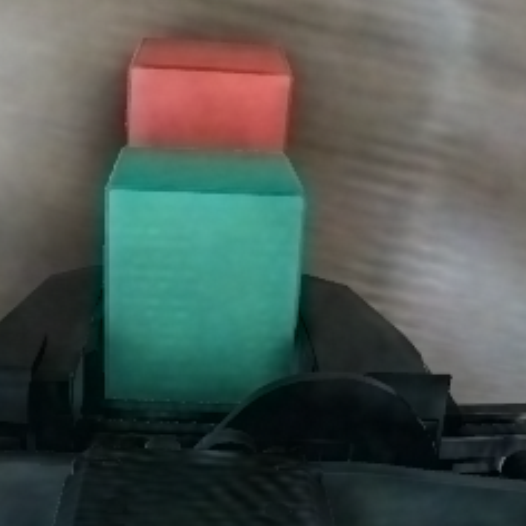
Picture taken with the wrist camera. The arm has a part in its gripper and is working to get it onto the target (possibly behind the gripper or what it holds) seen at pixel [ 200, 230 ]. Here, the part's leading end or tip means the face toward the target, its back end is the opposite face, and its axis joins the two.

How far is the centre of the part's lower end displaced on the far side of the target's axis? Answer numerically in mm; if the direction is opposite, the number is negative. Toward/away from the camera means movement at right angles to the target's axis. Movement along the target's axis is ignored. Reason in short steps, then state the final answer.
Leading end at [197, 307], target at [200, 230]
Gap along the axis ≈ 5.3 mm
Pushed straight on, it lands at [198, 294]
Its miss has a component of 64.2 px away from the camera
Scale that way ≈ 4.85 px/mm
Offset = 64.2 / 4.85 = 13.2 mm
So: 13.2
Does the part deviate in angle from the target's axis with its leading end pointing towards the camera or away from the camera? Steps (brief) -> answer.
If it were straight, the part would be seen about 27° from end-on
It's seen about 23° from end-on
Its back end leans 27 - 23 = 4° towards the camera, so its leading end points away from the camera
So: Away
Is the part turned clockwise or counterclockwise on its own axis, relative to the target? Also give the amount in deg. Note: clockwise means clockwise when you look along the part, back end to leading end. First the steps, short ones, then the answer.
Across its leading end, its midline runs from [118, 304] to [276, 309]
Matched to the target, that would run from [118, 301] to [276, 311]
So it's rolled about 2° counterclockwise
So: Counterclockwise, 2°
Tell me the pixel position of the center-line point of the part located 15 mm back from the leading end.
[197, 341]
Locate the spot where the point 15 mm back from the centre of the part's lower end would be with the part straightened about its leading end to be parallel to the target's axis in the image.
[195, 347]
